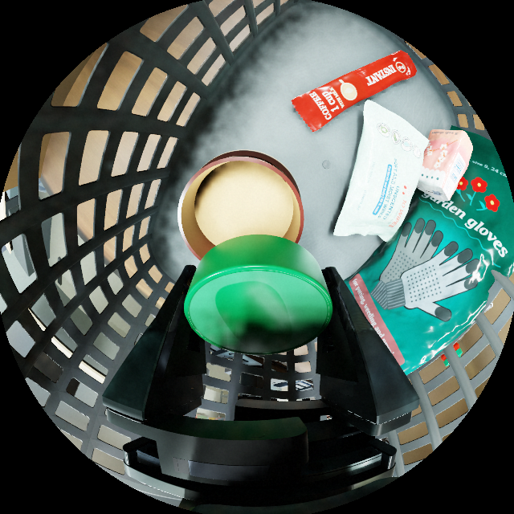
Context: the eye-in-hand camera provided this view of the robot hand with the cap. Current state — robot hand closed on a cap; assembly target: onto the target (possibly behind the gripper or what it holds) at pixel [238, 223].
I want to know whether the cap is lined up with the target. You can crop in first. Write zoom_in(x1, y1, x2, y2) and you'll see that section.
zoom_in(110, 120, 400, 410)
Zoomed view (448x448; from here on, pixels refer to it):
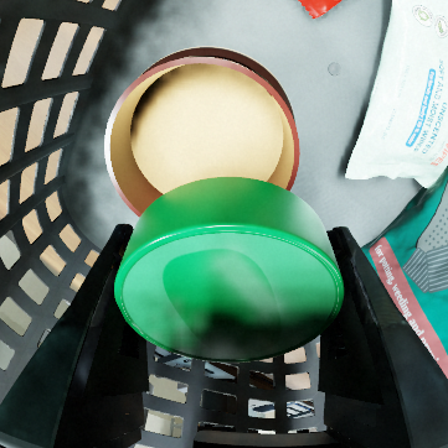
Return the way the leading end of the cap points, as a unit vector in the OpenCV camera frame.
[0.02, -0.57, 0.82]
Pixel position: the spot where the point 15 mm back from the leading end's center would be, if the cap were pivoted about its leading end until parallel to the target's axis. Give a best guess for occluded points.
(228, 300)
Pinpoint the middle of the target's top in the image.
(198, 159)
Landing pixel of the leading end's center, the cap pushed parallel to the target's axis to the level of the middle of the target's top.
(229, 252)
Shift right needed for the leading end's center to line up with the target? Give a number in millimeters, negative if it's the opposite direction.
-13
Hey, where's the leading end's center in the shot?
(229, 266)
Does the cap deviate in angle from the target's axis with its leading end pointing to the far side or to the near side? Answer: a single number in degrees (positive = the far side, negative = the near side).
-3.0
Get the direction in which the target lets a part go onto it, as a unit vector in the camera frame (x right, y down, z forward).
[0.02, -0.52, 0.85]
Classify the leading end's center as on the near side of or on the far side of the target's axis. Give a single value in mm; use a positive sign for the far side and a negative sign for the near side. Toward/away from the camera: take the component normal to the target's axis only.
+34
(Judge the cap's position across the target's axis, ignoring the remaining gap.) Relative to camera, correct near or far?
Near
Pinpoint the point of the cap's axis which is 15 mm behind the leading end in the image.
(229, 301)
